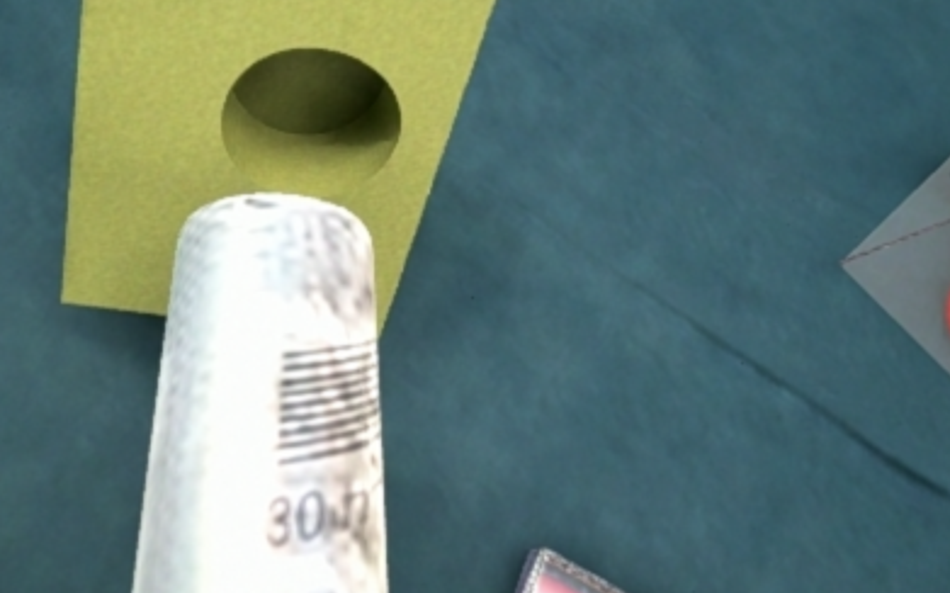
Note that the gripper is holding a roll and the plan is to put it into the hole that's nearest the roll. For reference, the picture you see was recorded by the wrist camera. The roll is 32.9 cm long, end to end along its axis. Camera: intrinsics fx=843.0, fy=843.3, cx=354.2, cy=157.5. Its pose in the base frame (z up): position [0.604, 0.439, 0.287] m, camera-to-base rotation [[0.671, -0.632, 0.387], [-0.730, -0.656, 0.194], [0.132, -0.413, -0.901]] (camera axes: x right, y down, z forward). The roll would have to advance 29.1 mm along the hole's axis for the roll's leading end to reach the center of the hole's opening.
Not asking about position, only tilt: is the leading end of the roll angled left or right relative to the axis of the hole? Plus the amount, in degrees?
right, 3°
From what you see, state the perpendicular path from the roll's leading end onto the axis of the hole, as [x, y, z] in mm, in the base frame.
[7.2, -2.7, 5.4]
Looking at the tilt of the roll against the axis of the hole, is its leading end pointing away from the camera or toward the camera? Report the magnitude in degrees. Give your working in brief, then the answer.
If it were straight, the roll would be seen about 38° from end-on
It's seen about 63° from end-on
Its rear end leans 63 - 38 = 25° away from the camera, so its leading end points toward the camera
So: toward, 25°
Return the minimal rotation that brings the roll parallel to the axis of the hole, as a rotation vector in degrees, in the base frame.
[-17, 19, 0]
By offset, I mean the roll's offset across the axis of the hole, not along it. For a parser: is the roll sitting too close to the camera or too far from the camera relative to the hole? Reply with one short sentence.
It is too far from the camera.
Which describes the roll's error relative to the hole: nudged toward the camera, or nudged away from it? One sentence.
It's nudged away from the camera.
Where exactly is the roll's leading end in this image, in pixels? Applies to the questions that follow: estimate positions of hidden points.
[276, 235]
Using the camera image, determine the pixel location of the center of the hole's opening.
[311, 127]
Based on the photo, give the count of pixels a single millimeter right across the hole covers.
4.8
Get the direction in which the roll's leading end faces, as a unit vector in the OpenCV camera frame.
[-0.01, -0.85, 0.53]
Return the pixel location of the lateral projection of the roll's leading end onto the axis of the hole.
[316, 209]
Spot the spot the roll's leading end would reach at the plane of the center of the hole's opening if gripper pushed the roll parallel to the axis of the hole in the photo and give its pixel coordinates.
[277, 150]
